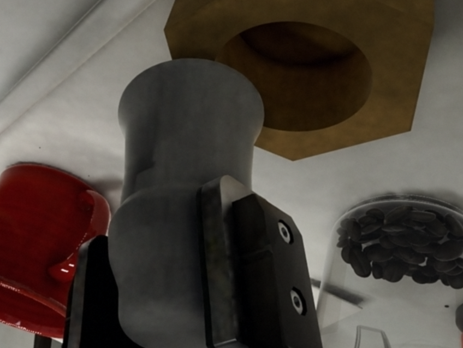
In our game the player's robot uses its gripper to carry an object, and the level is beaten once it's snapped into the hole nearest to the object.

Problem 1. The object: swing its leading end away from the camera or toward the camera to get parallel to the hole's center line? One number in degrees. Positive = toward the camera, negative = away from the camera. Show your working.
If it were straight, the object would be seen about 52° from end-on
It's seen about 44° from end-on
Its rear end leans 52 - 44 = 8° toward the camera, so its leading end points away from the camera
So: 8
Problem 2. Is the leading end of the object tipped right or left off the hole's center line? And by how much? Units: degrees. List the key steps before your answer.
Leading end at (189, 114)
50 mm back along its center line: (183, 255)
If it were straight, that would be at (144, 260)
The difference has a component of 37.6 px right
At about 3.96 px/mm, that's 37.6 / 3.96 = 9.5 mm
Its rear end leans asin(9.5 / 50) = 11° that way, so its leading end points left
So: 11° left
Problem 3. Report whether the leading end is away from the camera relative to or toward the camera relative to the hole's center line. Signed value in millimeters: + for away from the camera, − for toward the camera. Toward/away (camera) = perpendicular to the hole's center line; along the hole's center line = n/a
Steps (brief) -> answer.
Leading end at (189, 114), hole at (288, 82)
Gap along the axis ≈ 14.7 mm
Pushed straight in, it lands at (200, 80)
Its miss has a component of 16.1 px away from the camera
Scale that way ≈ 2.23 px/mm
Offset = 16.1 / 2.23 = 7.2 mm
So: 7.2
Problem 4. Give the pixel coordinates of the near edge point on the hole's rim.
(309, 23)
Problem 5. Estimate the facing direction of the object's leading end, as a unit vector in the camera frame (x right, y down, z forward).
[0.10, -0.76, 0.64]
